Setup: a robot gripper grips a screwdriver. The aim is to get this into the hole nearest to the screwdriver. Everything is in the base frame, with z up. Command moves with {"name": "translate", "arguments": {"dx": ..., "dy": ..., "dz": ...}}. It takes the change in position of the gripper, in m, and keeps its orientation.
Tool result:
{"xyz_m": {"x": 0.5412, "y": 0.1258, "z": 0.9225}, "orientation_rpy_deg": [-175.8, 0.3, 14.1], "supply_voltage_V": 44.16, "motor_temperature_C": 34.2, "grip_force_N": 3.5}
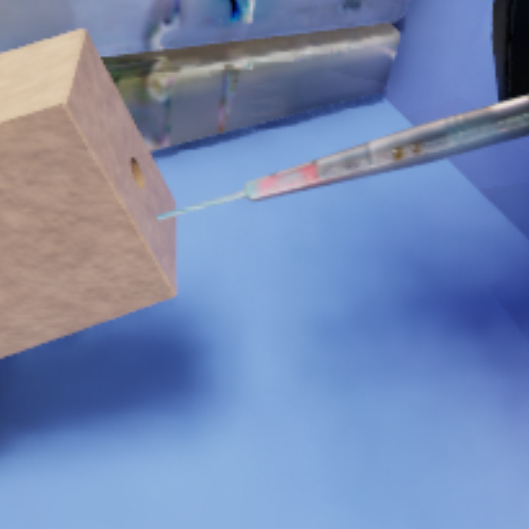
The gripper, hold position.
{"name": "translate", "arguments": {"dx": 0.0000, "dy": 0.0000, "dz": 0.0000}}

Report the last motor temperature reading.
34.2 C
